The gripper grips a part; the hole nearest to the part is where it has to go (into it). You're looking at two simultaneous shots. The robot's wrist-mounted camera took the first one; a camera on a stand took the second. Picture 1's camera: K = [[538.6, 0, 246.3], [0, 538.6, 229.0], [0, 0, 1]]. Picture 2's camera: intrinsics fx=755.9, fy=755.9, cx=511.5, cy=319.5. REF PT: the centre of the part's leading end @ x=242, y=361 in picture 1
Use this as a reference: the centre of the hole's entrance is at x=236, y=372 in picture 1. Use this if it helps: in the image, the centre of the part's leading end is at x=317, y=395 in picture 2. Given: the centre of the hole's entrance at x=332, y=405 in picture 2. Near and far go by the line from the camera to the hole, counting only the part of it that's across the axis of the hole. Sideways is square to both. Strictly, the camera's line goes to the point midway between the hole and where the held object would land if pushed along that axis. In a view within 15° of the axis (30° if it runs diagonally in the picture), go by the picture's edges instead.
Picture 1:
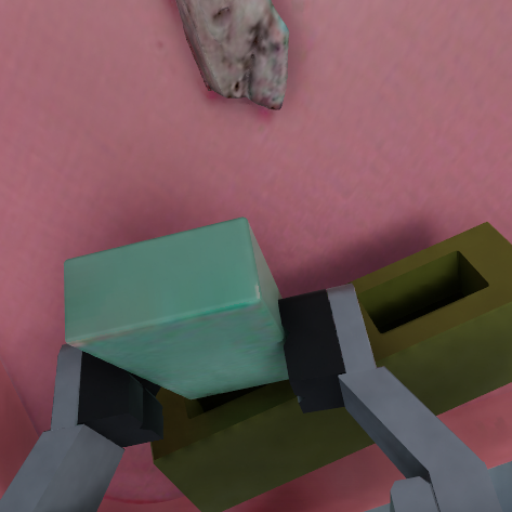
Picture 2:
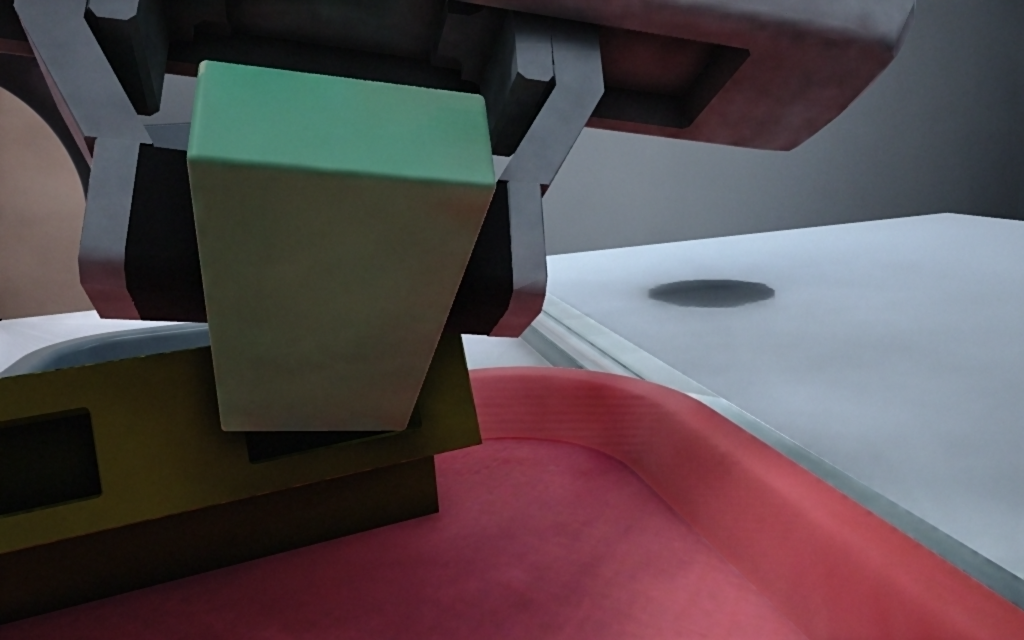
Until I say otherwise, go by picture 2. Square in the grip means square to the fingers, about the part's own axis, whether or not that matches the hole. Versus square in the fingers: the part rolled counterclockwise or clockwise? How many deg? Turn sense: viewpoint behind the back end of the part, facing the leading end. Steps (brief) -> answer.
Across its leading end, its midline runs from x=224, y=394 to x=404, y=395
Square in the fingers, that would run from x=224, y=393 to x=404, y=396
So it's rolled about 1° counterclockwise
Answer: 1° counterclockwise
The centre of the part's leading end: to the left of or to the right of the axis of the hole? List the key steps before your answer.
Leading end at x=317, y=395, hole at x=332, y=405
Gap along the axis ≈ 6.0 mm
Pushed straight in, it lands at x=313, y=396
Its miss has a component of 19.7 px left
Scale that way ≈ 5.91 px/mm
Offset = 19.7 / 5.91 = 3.3 mm
Answer: left
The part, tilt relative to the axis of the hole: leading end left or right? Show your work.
Leading end at x=317, y=395
50 mm back along its center line: x=340, y=200
If it were straight, that would be at x=369, y=368
The difference has a component of 29.0 px left
At about 9.4 px/mm, that's 29.0 / 9.4 = 3.1 mm
Its back end leans asin(3.1 / 50) = 4° that way, so its leading end points right
Answer: right
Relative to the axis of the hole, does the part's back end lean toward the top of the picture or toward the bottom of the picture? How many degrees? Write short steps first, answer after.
Leading end at x=317, y=395
50 mm back along its center line: x=340, y=200
If it were straight, that would be at x=369, y=368
The difference has a component of 172.5 px toward the top of the picture
At about 9.11 px/mm, that's 172.5 / 9.11 = 18.9 mm
Its back end leans asin(18.9 / 50) = 22° that way, so its leading end points toward the bottom of the picture
Answer: 22° up
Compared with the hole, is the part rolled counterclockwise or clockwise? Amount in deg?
12° clockwise
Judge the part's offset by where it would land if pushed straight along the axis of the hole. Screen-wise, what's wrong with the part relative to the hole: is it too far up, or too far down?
It's too far up on the screen.
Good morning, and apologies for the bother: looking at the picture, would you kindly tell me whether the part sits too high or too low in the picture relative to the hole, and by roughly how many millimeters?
Too high, by 1.4 mm
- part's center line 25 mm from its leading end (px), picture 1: x=217, y=337
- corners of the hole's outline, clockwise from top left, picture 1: x=178, y=373, x=280, y=328, x=299, y=370, x=188, y=419
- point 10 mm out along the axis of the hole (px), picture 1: x=223, y=350
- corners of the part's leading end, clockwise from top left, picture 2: x=227, y=357, x=402, y=361, x=406, y=432, x=221, y=433
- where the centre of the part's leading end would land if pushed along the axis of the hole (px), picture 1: x=249, y=373
